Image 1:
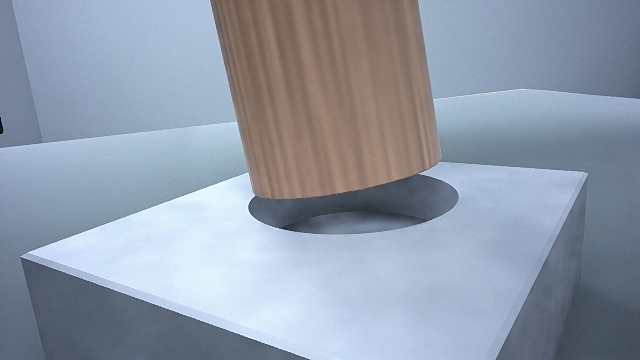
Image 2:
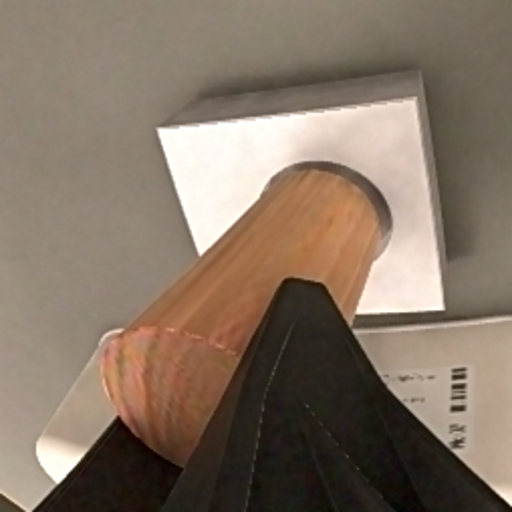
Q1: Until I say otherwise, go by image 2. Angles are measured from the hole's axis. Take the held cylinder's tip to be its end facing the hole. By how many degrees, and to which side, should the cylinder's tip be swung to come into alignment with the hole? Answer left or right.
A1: 4 degrees, left

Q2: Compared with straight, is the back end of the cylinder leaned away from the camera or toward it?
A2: Toward the camera

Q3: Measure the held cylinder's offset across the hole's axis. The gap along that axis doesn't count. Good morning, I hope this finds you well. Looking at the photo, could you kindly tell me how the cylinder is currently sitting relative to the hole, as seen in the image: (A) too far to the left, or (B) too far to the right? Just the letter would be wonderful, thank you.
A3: A

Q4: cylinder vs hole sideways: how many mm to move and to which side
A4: 1.1 mm, right
